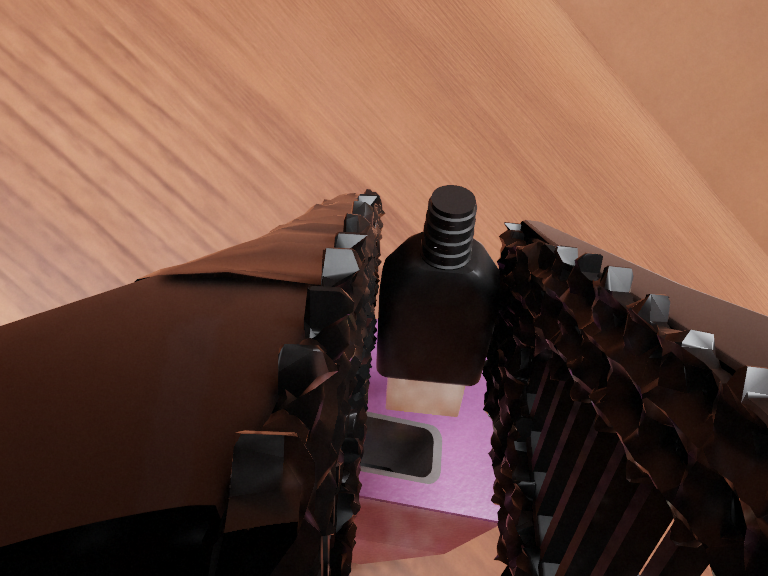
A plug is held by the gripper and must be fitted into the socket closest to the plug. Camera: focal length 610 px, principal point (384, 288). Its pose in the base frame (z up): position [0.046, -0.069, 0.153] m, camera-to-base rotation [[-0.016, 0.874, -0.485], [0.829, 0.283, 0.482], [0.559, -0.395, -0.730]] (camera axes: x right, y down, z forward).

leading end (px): (422, 401)
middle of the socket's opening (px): (389, 445)
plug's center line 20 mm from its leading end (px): (433, 326)
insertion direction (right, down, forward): [-0.27, 0.53, 0.80]
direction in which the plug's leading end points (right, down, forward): [-0.03, 0.67, 0.75]
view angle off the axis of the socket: 25°
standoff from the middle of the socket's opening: 18.2 mm
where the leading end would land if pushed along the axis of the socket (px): (391, 438)
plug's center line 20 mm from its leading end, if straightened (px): (468, 346)

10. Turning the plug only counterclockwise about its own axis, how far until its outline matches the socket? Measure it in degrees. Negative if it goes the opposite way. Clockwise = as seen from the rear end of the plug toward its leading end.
1

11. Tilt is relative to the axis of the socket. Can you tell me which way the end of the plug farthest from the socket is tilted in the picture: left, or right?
Left

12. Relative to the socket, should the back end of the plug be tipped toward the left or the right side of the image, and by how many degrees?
Toward the right side, 13 degrees

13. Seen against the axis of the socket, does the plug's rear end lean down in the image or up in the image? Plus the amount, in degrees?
8° up

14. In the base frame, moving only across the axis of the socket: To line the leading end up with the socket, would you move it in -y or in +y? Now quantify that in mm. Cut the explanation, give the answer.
0.5 mm -y

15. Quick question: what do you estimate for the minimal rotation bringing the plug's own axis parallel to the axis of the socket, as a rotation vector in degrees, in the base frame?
[-13, 8, 2]

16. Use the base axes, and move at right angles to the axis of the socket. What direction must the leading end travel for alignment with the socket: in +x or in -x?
+x

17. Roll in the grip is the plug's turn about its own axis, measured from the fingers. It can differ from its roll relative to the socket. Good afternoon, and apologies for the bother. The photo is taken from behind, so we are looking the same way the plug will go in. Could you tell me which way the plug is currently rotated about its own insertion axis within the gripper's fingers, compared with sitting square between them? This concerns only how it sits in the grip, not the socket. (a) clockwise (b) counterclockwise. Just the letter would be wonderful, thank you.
a

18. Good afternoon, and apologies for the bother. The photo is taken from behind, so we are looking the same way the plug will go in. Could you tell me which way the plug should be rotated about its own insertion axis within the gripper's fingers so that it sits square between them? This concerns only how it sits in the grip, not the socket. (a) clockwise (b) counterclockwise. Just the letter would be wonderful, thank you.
b

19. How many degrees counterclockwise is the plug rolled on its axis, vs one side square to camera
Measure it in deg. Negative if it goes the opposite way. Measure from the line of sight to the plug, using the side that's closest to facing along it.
4

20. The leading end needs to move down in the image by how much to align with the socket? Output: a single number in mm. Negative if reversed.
1.5

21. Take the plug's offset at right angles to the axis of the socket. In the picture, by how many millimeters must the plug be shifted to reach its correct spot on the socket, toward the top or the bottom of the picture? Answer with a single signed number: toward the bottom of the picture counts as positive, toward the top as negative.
+1.5 mm

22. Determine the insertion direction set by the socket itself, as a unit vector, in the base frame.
[0.08, 0.32, -0.95]

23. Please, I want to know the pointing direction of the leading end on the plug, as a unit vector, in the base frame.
[0.22, 0.52, -0.83]
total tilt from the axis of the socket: 16°
